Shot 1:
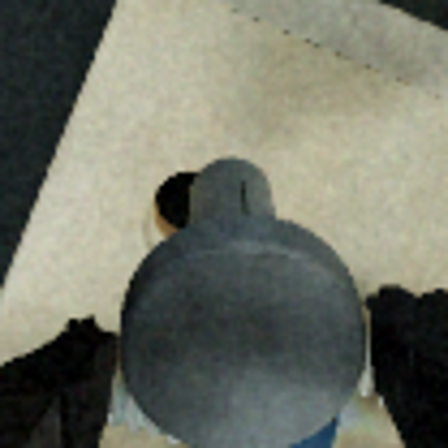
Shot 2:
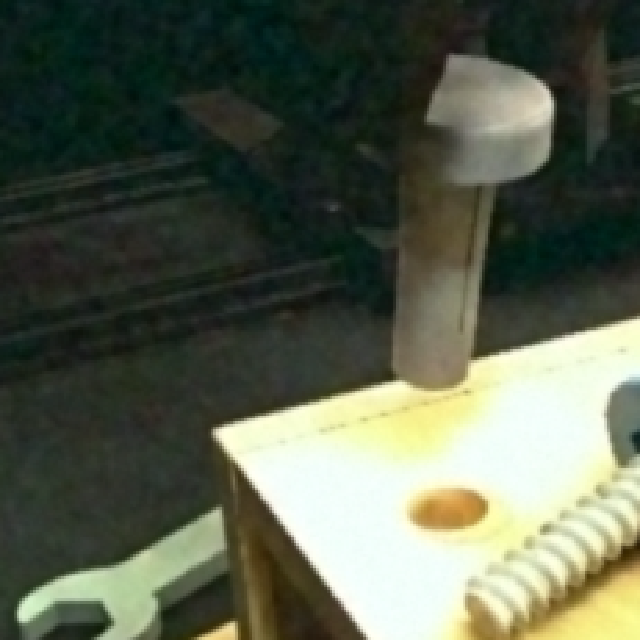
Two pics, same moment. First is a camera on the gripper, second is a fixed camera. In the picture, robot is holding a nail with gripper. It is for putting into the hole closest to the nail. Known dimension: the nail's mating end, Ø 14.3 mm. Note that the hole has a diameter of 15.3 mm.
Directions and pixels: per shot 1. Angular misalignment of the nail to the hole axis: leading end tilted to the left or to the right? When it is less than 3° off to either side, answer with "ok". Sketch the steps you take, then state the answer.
Leading end at (230, 194)
50 mm back along its center line: (242, 339)
If it were straight, that would be at (239, 284)
The difference has a component of 4.5 px to the right
At about 7.63 px/mm, that's 4.5 / 7.63 = 0.6 mm
Its back end leans asin(0.6 / 50) = 1° that way, so its leading end points to the left
=> ok
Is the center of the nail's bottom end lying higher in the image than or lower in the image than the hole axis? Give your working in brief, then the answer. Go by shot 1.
Leading end at (230, 194), hole at (191, 209)
Gap along the axis ≈ 23.0 mm
Pushed straight in, it lands at (227, 166)
Its miss has a component of 43.6 px toward the top of the picture
Scale that way ≈ 5.03 px/mm
Offset = 43.6 / 5.03 = 8.7 mm
=> Higher
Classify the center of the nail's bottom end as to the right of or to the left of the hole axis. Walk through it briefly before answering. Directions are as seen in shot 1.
Leading end at (230, 194), hole at (191, 209)
Gap along the axis ≈ 23.0 mm
Pushed straight in, it lands at (227, 166)
Its miss has a component of 35.8 px to the right
Scale that way ≈ 5.17 px/mm
Offset = 35.8 / 5.17 = 6.9 mm
=> Right
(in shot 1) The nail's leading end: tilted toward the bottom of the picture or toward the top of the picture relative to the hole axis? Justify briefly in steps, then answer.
Leading end at (230, 194)
50 mm back along its center line: (242, 339)
If it were straight, that would be at (239, 284)
The difference has a component of 57.4 px toward the bottom of the picture
At about 7.16 px/mm, that's 57.4 / 7.16 = 8.0 mm
Its back end leans asin(8.0 / 50) = 9° that way, so its leading end points toward the top of the picture
=> Up
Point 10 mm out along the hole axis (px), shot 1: (190, 222)
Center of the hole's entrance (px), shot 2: (446, 508)
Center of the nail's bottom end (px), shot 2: (430, 370)
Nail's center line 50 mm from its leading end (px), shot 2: (454, 116)
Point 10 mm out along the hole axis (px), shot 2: (444, 461)
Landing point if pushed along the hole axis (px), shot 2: (436, 478)
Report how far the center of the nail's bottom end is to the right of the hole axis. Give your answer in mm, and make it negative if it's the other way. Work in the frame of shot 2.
-1.6
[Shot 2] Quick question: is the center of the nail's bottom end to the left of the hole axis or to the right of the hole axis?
Left
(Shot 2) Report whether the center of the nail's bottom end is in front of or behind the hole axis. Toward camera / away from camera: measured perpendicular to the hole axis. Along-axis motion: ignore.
Behind
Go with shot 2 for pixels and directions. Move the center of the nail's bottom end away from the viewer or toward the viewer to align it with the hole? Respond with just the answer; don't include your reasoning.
Toward
